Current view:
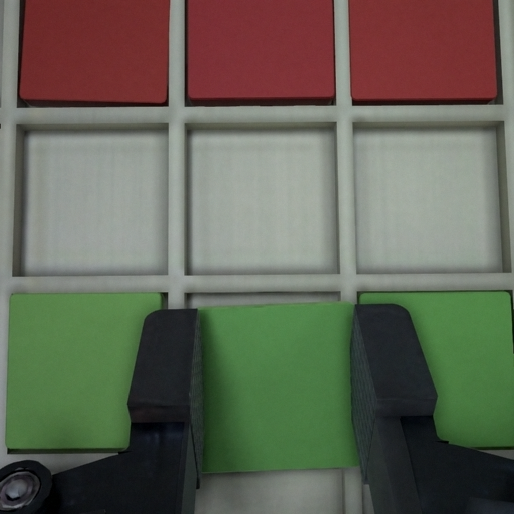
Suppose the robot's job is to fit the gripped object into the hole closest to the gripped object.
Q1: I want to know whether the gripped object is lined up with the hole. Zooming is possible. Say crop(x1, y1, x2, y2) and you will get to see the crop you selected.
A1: crop(80, 194, 400, 514)
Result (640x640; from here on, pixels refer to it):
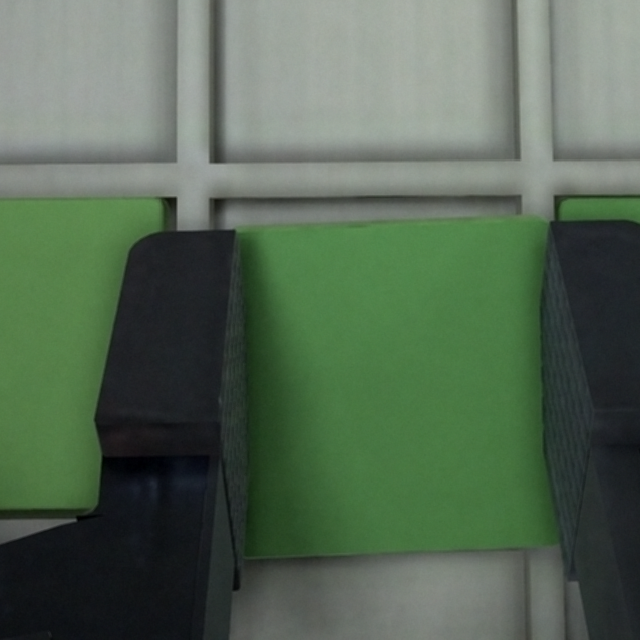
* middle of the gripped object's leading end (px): [392, 378]
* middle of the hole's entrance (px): [366, 354]
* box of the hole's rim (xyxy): [206, 193, 529, 519]
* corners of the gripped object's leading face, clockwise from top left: [227, 225], [544, 213], [556, 529], [239, 542]
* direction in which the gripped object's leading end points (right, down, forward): [-0.01, -0.01, 1.00]
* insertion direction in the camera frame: [0.00, 0.09, 1.00]
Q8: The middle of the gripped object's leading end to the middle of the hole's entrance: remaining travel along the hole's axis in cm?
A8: Hard to tell when looking along the axis: roughly 0.00 to 0.80 cm. A look from the side would help.
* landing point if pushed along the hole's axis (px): [390, 373]
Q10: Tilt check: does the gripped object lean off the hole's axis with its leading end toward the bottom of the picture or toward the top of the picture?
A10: up
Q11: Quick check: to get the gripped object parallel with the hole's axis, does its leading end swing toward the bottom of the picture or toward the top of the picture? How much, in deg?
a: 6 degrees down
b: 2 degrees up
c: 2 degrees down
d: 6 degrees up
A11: a
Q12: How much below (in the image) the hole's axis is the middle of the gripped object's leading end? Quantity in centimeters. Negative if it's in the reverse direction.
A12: 0.16
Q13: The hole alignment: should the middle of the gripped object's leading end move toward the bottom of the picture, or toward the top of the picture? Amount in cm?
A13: up, 0.16 cm
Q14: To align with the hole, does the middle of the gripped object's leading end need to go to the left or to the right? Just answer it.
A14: left
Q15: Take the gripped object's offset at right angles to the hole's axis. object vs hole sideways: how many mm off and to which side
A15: 2.0 mm, right
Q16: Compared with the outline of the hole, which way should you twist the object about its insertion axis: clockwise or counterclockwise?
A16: Twist it clockwise.
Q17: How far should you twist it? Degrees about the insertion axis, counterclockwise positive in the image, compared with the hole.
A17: -2
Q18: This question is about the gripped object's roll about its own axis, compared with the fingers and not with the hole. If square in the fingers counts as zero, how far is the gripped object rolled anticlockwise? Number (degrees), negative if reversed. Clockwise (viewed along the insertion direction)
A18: 1
